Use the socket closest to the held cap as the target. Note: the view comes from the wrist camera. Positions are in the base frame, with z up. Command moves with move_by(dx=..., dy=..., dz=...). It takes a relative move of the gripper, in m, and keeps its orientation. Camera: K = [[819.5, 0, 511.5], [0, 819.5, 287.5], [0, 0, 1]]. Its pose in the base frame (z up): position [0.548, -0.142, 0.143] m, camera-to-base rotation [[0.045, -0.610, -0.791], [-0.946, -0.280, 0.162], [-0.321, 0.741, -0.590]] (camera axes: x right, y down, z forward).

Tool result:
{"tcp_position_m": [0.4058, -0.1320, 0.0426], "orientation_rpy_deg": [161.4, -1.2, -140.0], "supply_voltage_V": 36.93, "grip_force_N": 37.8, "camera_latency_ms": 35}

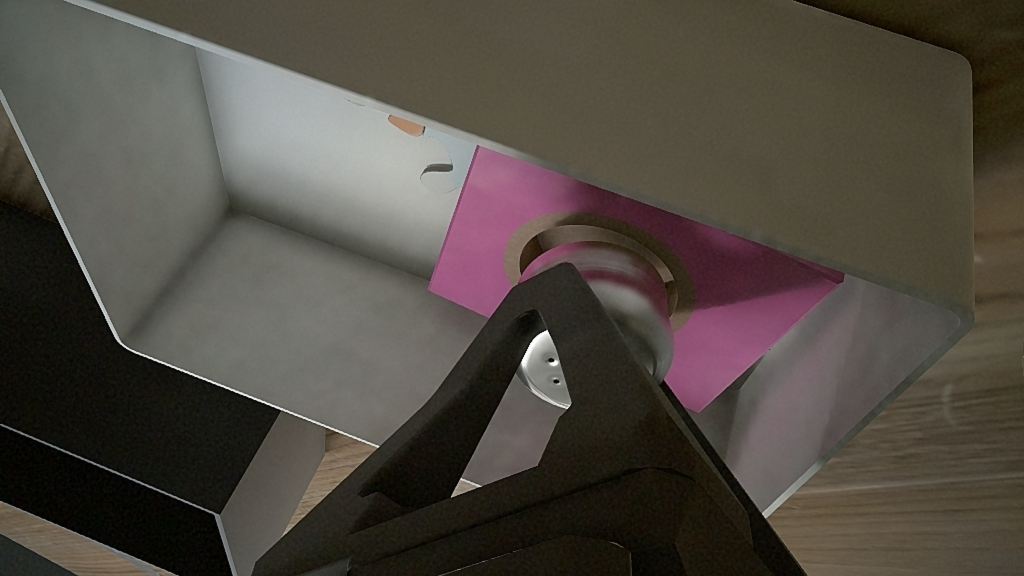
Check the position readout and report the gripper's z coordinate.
0.0426

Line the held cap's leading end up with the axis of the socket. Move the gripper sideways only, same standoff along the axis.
move_by(dx=-0.0019, dy=0.0002, dz=0.0000)
